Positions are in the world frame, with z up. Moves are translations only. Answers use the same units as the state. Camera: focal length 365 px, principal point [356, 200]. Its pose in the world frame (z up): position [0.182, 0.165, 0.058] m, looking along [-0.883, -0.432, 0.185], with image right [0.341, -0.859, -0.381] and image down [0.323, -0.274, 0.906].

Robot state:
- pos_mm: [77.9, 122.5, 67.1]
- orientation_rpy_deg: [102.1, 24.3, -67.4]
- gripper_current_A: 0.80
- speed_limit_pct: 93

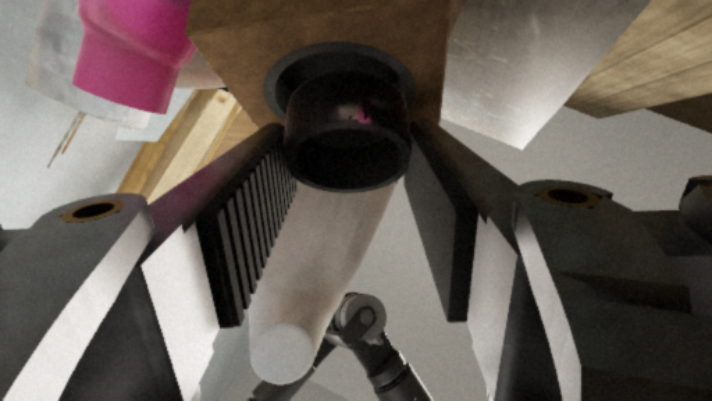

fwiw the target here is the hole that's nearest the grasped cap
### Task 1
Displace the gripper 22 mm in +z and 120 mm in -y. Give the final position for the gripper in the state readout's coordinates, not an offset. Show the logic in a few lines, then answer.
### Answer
Now at [77.9, 122.5, 67.1]
Move by [0.0, -120.0, 22.0]
x: 77.9 + 0.0 = 77.9
y: 122.5 - 120.0 = 2.5
z: 67.1 + 22.0 = 89.1
Answer: [77.9, 2.5, 89.1]

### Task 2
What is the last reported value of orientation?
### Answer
[102.1, 24.3, -67.4]

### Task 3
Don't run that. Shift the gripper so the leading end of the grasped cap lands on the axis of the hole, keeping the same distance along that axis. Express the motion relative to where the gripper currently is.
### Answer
[0.6, 2.8, -0.1]
